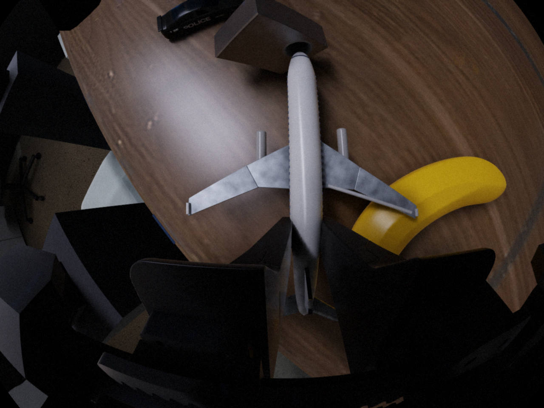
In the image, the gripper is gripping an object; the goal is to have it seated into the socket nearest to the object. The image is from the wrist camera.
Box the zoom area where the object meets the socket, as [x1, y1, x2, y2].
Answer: [260, 10, 370, 120]
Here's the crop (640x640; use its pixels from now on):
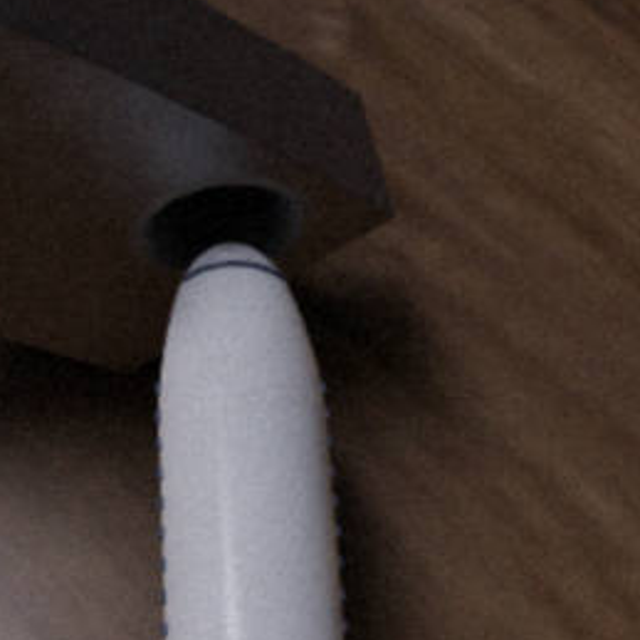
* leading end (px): (229, 251)
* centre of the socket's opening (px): (223, 230)
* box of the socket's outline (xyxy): [144, 184, 301, 272]
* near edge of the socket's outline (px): (213, 186)
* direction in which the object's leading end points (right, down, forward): [-0.01, -1.00, 0.02]
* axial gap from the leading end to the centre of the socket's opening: 3 mm
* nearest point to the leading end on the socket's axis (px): (227, 250)
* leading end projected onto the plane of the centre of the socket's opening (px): (225, 231)
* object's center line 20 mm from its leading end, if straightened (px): (265, 416)
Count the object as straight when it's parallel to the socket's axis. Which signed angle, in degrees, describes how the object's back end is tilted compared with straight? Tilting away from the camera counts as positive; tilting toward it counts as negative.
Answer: -6°
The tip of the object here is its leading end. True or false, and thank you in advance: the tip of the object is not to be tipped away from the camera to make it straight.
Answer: True
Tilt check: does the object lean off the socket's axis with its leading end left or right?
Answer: right
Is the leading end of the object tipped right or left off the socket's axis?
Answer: right
